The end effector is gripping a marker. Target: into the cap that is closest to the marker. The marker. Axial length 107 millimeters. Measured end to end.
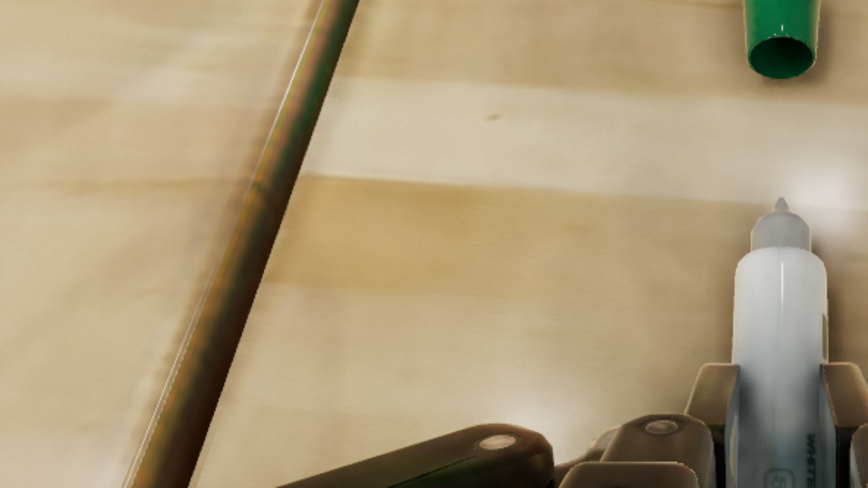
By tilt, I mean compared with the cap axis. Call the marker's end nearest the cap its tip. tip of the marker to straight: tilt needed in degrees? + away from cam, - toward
-3°

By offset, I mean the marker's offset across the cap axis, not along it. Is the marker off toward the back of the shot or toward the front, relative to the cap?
Toward the back

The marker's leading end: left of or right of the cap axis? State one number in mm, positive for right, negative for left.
0

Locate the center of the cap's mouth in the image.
(781, 58)

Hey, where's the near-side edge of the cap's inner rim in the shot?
(781, 36)

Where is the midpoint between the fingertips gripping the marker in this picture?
(779, 417)

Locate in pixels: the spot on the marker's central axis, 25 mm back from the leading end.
(780, 311)

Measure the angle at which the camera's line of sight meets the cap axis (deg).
51

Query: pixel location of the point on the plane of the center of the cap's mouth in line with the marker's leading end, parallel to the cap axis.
(782, 64)

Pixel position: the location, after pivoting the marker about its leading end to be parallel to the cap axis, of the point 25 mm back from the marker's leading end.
(780, 314)
